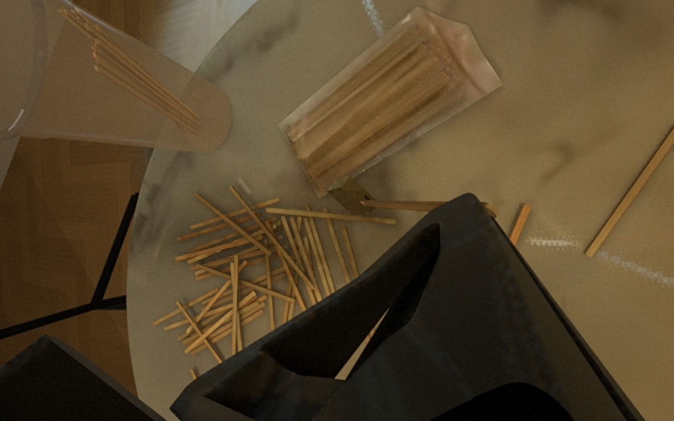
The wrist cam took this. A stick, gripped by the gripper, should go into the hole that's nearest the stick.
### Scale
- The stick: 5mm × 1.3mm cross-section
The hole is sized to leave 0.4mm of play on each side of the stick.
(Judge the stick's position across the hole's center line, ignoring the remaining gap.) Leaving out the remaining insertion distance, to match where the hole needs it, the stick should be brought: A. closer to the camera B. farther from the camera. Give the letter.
B
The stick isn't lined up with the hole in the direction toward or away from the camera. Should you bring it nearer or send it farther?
Farther
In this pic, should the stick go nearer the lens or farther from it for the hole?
Farther
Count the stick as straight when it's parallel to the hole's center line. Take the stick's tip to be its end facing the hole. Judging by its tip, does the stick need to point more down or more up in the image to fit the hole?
down
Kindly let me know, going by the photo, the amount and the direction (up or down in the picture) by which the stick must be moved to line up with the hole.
Up, 3.0 mm
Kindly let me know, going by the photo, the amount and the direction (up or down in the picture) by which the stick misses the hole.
Down, 3.0 mm
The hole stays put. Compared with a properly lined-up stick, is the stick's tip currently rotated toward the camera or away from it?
The tip is rotated 13° away from the camera.
